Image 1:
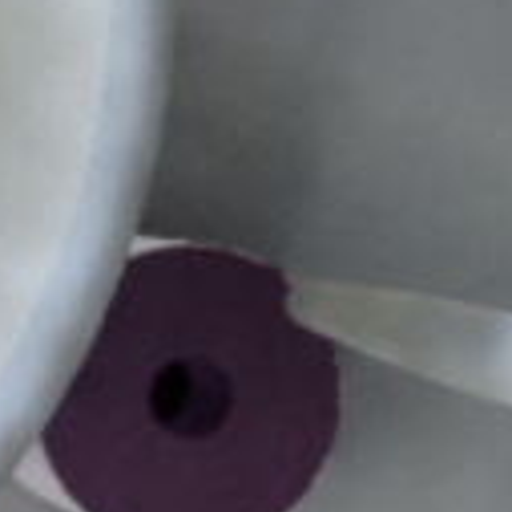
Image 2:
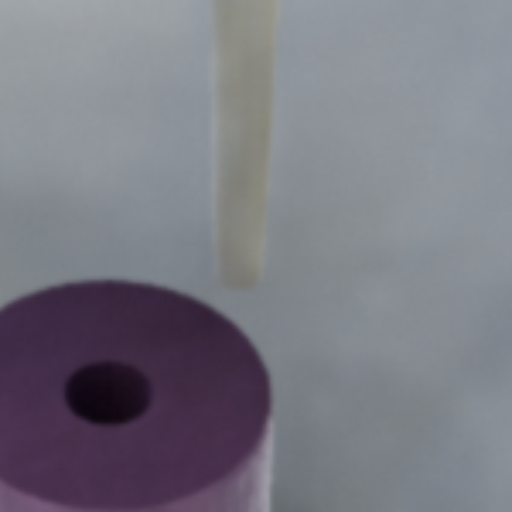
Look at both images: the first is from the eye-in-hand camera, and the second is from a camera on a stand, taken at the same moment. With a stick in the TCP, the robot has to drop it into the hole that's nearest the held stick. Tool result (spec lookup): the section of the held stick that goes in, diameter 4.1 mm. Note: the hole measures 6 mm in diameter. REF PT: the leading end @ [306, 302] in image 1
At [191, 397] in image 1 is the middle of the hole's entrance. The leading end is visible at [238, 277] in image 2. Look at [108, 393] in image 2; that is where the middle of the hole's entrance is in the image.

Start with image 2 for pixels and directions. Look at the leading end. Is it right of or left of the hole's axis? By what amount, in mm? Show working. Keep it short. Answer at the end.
Leading end at [238, 277], hole at [108, 393]
Gap along the axis ≈ 6.3 mm
Pushed straight in, it lands at [235, 343]
Its miss has a component of 126.0 px right
Scale that way ≈ 14.6 px/mm
Offset = 126.0 / 14.6 = 8.6 mm
Final answer: right, 8.6 mm
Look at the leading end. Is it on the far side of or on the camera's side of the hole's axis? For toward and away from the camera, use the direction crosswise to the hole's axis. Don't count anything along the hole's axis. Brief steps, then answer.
Leading end at [238, 277], hole at [108, 393]
Gap along the axis ≈ 6.3 mm
Pushed straight in, it lands at [235, 343]
Its miss has a component of 53.8 px away from the camera
Scale that way ≈ 10.31 px/mm
Offset = 53.8 / 10.31 = 5.2 mm
Final answer: far side
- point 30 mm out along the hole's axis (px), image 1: [271, 421]
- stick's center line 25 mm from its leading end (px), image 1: [379, 322]
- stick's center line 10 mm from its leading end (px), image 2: [240, 171]
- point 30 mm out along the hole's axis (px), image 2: [114, 66]
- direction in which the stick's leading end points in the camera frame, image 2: [0.00, 0.69, 0.72]
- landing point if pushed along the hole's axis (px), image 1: [289, 299]
